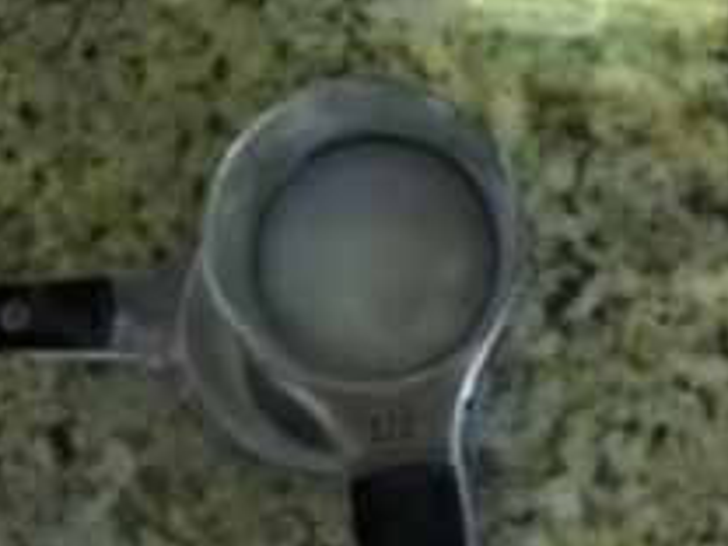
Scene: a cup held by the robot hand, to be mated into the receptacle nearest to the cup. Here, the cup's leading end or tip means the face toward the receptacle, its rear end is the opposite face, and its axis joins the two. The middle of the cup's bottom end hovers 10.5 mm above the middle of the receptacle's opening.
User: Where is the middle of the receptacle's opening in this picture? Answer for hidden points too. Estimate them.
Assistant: (335,312)

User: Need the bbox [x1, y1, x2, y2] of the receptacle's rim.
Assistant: [183, 159, 494, 473]

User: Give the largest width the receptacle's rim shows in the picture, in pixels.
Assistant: 317

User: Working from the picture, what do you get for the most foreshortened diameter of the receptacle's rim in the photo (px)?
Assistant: 306

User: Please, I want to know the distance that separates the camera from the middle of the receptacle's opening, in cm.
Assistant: 24.7 cm

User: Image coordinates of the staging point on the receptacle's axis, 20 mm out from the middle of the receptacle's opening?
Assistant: (322,299)

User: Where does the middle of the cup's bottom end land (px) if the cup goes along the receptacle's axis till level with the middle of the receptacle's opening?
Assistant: (379,264)

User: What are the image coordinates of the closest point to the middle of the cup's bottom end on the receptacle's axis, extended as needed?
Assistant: (328,306)

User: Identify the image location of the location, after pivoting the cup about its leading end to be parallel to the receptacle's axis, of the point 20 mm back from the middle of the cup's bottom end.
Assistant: (364,237)

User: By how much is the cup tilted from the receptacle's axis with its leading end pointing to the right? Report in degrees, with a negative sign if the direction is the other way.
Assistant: -2

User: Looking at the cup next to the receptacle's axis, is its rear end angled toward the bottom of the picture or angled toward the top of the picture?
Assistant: Down

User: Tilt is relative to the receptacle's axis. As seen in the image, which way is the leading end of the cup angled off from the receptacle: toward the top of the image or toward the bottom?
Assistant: top

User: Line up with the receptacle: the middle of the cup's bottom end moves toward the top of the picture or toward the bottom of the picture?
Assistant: Down

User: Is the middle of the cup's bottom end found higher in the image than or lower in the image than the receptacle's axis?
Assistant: Higher
